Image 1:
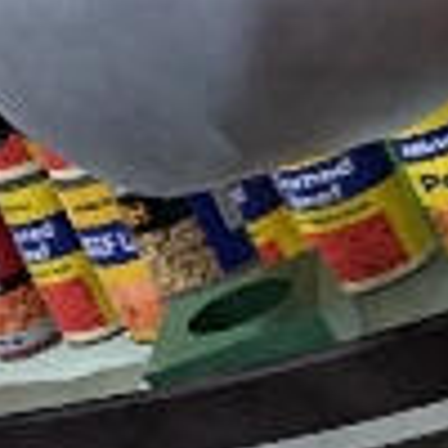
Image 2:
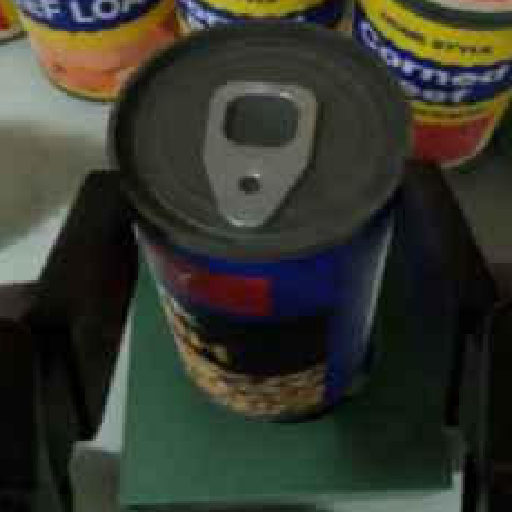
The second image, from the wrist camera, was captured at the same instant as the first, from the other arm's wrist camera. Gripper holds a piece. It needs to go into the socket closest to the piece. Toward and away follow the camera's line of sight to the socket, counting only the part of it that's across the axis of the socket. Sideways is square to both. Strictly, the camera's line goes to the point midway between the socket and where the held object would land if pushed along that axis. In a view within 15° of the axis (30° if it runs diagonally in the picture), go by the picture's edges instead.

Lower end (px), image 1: (213,279)
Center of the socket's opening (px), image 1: (239,305)
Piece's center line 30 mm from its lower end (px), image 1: (180,214)
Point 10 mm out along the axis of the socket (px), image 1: (228,284)
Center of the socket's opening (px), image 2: (287,320)
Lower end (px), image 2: (272,318)
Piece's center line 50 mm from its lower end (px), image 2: (266,218)
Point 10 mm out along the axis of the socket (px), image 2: (287,310)
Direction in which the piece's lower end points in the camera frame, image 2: [0.02, 0.63, 0.77]
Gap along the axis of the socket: 15 mm
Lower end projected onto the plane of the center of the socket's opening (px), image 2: (273,334)
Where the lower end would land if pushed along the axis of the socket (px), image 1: (231,311)
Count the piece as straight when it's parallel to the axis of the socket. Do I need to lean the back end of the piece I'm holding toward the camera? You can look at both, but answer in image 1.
Yes.
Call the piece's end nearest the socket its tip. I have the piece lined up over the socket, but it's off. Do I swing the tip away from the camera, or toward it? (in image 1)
Away from the camera.
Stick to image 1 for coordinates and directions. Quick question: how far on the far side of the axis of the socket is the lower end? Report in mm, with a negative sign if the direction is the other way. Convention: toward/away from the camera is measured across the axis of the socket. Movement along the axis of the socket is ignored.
-3
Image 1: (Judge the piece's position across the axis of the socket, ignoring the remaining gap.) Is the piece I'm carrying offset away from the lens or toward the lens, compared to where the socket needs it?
It's offset toward the lens.
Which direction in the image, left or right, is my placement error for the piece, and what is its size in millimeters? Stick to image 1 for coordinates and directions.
Left, 5 mm
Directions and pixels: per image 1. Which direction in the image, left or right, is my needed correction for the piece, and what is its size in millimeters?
Right, 5 mm
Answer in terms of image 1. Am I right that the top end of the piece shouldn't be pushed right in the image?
Yes
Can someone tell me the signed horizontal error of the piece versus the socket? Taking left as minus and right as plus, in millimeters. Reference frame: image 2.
-4 mm
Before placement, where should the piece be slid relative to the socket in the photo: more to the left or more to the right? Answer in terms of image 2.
It should be slid more to the right.
